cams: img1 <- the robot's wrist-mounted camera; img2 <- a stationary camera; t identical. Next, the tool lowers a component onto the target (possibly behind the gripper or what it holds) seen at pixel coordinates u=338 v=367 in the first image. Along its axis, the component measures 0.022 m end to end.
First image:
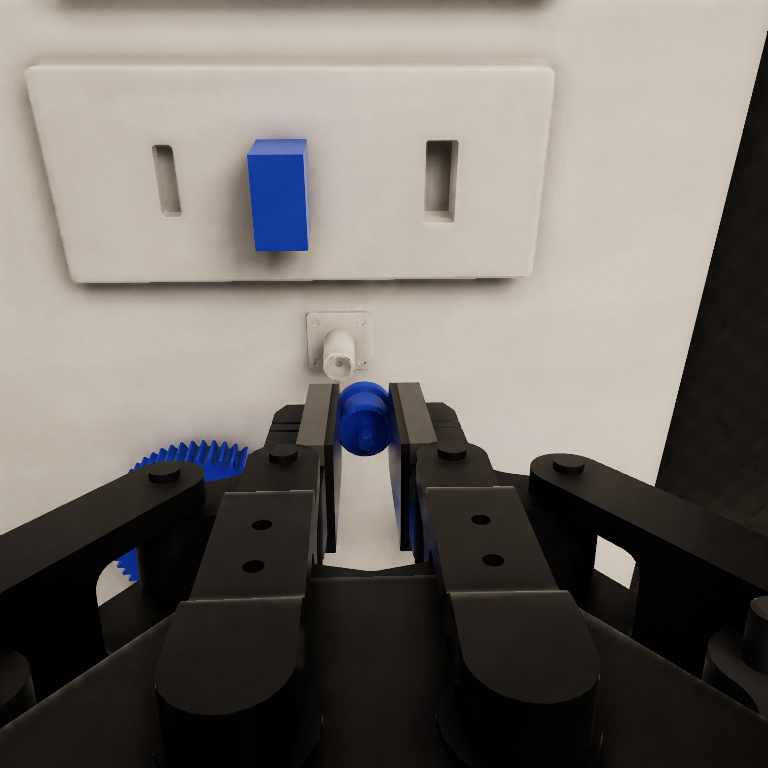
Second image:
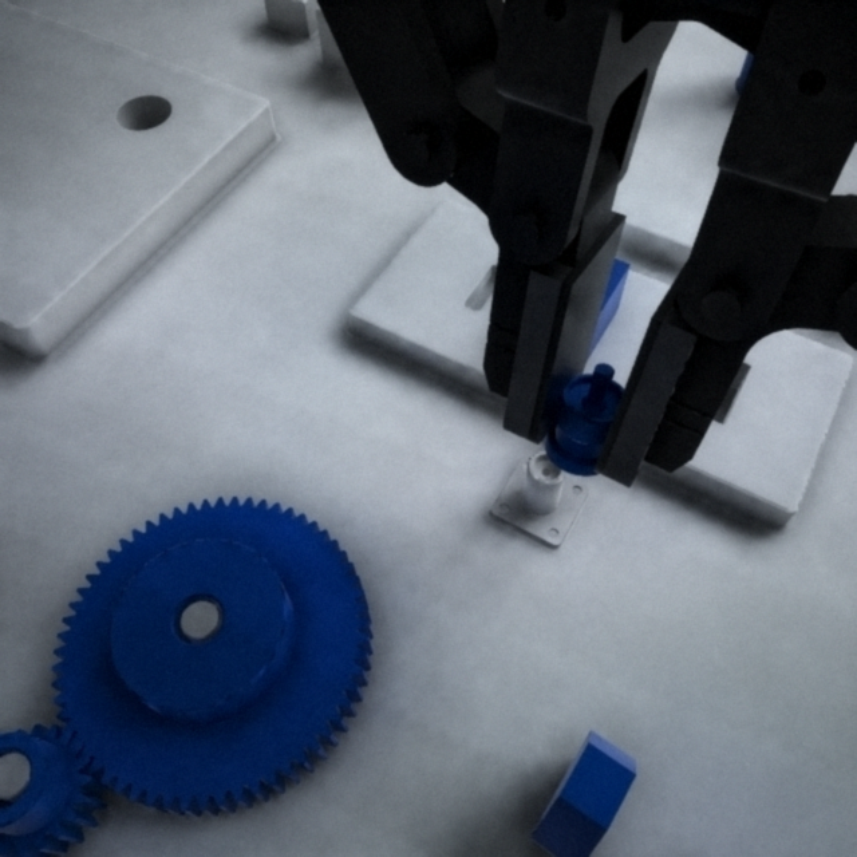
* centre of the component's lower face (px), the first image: [364, 407]
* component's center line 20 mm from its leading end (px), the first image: [365, 441]
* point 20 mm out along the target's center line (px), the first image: [338, 408]
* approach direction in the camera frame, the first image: [-0.05, -0.50, 0.87]
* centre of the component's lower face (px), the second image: [579, 449]
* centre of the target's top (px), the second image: [547, 467]
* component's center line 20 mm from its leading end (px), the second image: [602, 375]
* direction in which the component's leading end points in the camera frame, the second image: [-0.06, 0.66, 0.75]
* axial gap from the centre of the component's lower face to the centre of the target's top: 16 mm
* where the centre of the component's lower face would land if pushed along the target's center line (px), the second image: [569, 488]
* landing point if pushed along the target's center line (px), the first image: [362, 375]
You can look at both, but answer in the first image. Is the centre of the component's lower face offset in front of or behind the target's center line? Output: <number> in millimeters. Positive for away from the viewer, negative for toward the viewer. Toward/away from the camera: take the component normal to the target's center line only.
2
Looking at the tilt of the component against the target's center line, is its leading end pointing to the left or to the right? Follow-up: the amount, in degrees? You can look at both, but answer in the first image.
right, 1 degree
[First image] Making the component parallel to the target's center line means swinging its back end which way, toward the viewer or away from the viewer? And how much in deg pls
away, 10 degrees
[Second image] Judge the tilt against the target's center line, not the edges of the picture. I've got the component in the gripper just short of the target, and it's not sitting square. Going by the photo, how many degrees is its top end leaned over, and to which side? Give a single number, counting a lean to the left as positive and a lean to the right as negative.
-2°
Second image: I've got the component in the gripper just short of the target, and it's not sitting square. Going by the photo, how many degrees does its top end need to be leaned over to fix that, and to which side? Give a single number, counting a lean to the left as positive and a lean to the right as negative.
2°
